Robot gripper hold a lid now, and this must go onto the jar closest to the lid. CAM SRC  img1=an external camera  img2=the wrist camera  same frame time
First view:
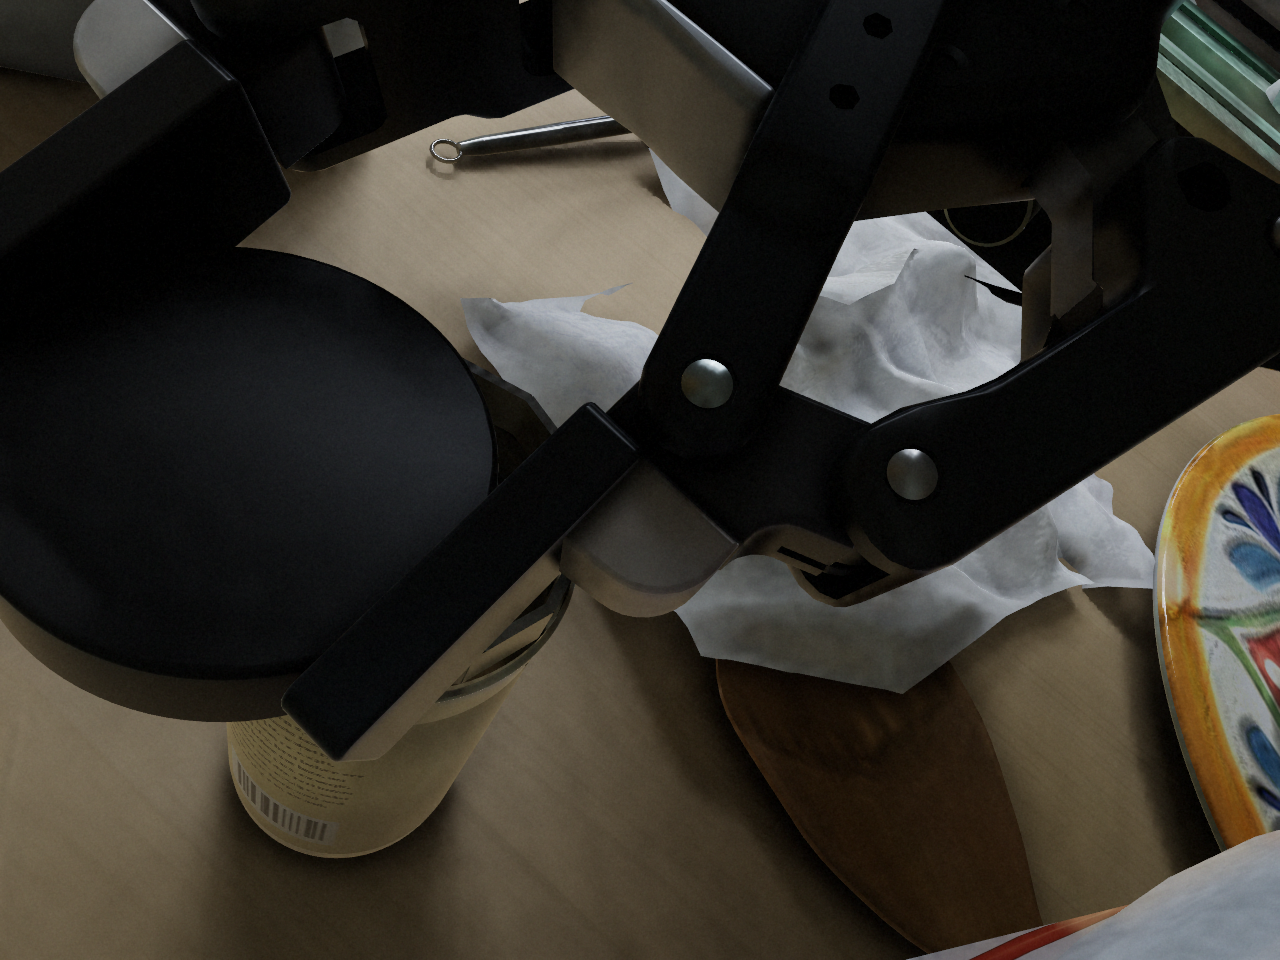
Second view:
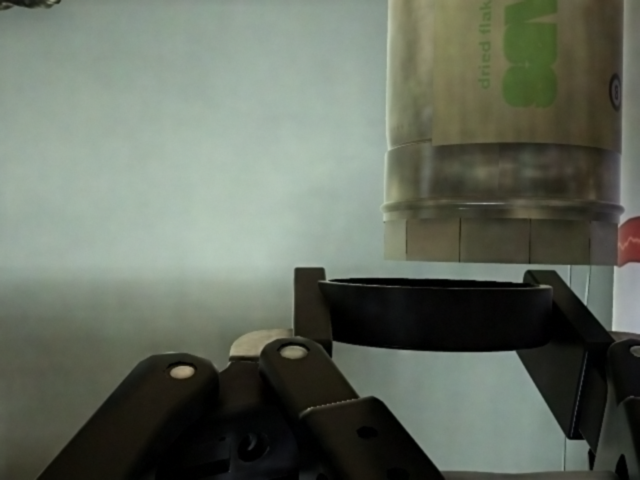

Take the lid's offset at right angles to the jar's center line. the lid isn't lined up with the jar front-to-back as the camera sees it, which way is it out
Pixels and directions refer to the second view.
back, away from the camera
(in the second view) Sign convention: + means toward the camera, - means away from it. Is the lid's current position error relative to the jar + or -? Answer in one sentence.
The error is -.
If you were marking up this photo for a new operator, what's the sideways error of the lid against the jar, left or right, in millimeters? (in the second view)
Left, 13.1 mm
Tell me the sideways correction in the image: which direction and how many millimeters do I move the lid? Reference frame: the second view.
Right, 13.1 mm
